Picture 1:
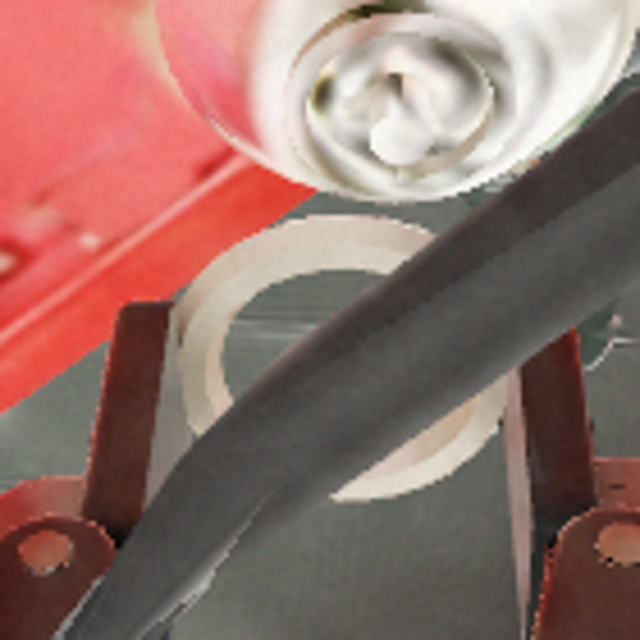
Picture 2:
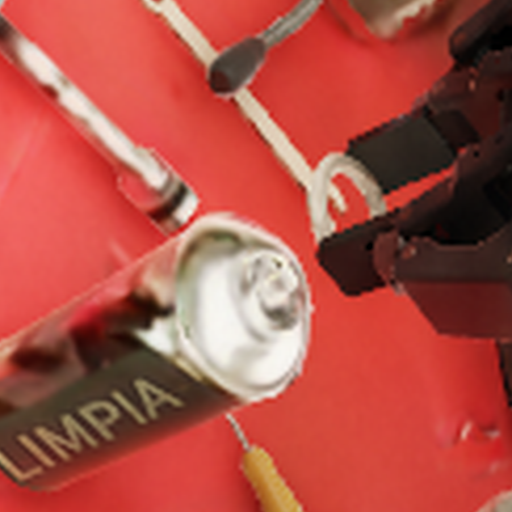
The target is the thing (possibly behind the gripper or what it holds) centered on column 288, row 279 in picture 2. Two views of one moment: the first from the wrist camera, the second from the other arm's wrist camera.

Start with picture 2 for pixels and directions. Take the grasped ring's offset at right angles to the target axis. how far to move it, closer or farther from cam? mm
closer, 4.0 mm
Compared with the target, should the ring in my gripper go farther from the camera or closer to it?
It should go closer to the camera.
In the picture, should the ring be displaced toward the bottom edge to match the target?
Yes
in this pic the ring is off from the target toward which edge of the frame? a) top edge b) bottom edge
a
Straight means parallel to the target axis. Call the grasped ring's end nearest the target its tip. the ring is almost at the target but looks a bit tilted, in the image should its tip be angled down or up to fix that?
its tip should be angled down.
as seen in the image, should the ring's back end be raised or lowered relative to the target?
it should be raised.
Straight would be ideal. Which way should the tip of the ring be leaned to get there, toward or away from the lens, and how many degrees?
Away from the lens, 4.7°
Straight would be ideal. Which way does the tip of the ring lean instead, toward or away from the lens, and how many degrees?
Toward the lens, 4.7°
